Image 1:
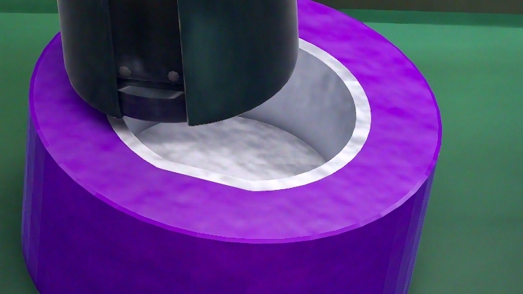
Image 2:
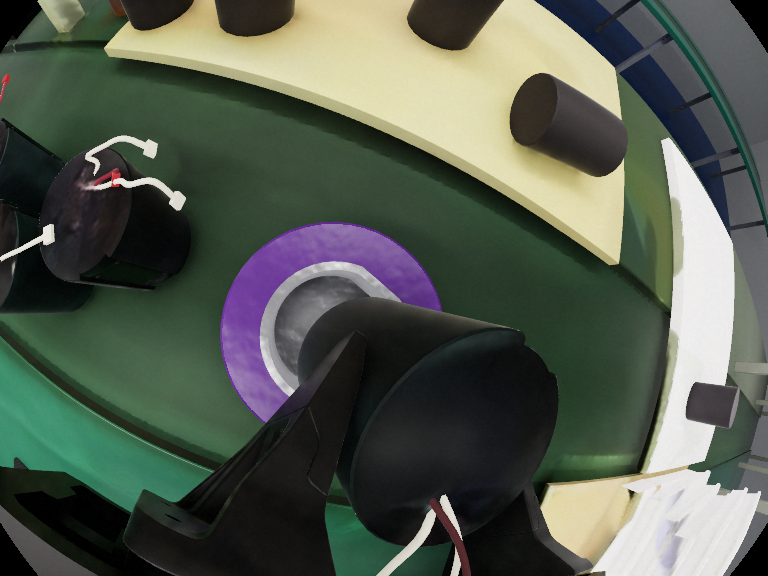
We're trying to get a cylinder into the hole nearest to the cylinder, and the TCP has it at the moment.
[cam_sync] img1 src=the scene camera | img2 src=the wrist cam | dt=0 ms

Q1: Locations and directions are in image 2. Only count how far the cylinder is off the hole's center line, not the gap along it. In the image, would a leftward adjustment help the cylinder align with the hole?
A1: Yes
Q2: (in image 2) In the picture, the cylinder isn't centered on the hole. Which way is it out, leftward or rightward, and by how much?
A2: Rightward, 15 mm
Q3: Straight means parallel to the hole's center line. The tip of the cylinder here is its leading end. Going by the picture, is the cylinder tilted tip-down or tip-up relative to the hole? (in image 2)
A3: tip-up
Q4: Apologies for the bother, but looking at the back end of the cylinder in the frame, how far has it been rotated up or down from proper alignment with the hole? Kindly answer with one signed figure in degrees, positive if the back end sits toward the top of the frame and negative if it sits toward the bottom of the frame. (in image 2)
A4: -6°
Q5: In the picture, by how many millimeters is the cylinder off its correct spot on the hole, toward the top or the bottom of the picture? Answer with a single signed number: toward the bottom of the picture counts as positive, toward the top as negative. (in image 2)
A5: +14 mm
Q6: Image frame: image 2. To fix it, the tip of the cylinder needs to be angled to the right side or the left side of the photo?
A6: It needs to be angled to the right side.
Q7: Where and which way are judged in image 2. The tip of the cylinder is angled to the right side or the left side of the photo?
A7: It is angled to the left side.
